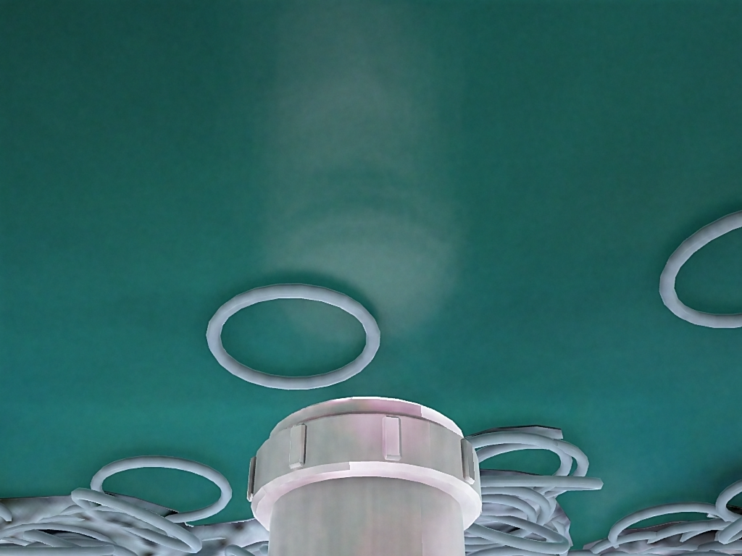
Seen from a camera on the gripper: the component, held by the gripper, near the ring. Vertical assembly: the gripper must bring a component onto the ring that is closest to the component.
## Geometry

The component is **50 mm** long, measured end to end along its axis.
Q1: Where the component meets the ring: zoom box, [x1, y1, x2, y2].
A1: [110, 96, 570, 556]
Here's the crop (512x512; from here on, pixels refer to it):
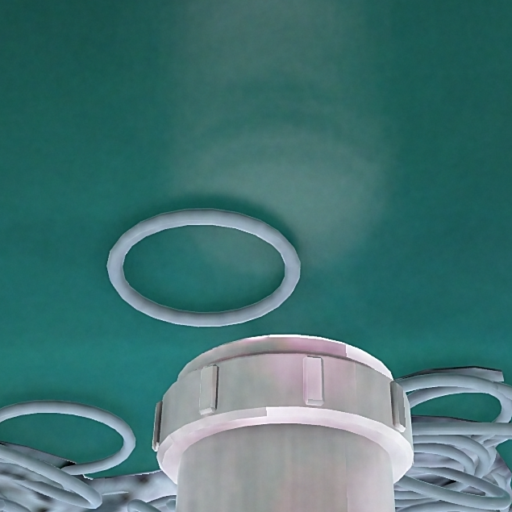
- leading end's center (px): [285, 384]
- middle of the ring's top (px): [204, 277]
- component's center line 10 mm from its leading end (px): [285, 463]
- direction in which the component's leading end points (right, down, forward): [0.00, -0.80, 0.60]
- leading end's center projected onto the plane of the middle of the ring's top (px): [282, 302]
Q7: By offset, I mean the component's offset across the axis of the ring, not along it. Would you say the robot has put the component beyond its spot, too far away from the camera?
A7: Yes
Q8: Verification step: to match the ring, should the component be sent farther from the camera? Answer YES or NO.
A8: NO
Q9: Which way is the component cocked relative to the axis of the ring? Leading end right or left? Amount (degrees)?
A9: right, 2 degrees
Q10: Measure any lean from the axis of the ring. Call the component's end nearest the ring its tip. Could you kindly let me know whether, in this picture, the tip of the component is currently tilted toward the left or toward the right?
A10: The tip is tilted toward the right.
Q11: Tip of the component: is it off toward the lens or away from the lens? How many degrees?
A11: Toward the lens, 3°
